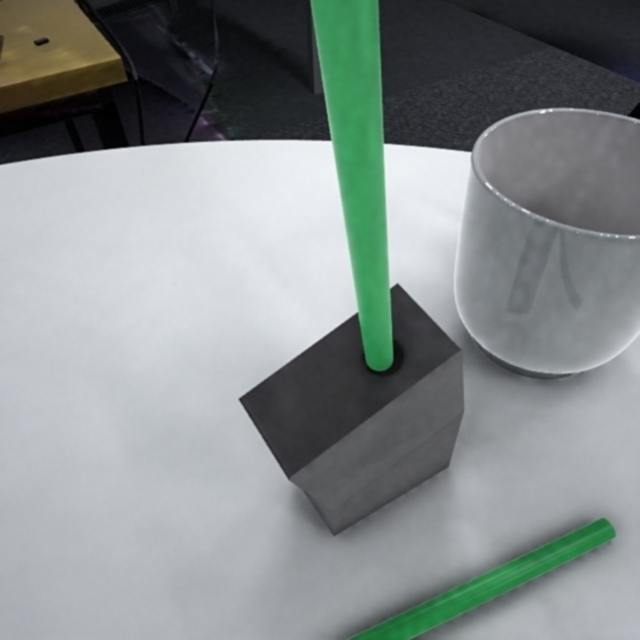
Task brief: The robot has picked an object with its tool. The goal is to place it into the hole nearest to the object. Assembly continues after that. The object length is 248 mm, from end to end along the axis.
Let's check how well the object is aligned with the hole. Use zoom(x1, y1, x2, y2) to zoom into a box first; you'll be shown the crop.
zoom(310, 310, 430, 430)
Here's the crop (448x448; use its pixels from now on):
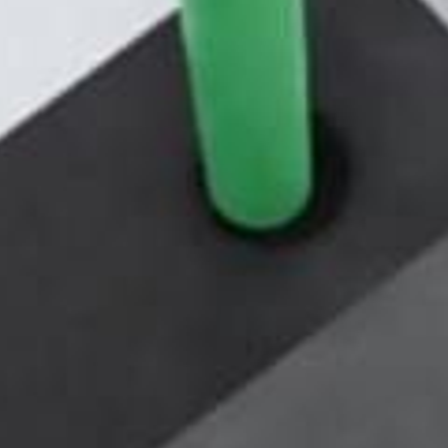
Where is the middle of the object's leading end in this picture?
(258, 179)
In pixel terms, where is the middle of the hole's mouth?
(273, 174)
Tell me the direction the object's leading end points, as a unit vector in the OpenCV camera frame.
[0.13, 0.45, 0.88]
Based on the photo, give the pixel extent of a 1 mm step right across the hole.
13.1
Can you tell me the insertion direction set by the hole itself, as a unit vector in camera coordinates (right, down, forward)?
[0.24, 0.45, 0.86]
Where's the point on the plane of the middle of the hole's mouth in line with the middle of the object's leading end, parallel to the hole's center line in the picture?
(264, 194)
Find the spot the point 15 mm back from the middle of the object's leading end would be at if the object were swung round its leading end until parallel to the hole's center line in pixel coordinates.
(227, 94)
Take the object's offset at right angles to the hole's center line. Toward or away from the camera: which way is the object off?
Toward the camera
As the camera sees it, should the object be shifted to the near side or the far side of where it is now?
the far side
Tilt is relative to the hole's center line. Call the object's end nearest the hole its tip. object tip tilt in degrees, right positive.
-6
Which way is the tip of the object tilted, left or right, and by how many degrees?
Left, 6 degrees
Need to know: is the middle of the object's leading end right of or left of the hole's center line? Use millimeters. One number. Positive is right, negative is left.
-1.2
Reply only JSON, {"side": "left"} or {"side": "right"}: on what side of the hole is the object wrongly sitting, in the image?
{"side": "left"}
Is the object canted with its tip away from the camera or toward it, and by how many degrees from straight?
Tip away from the camera, 2°
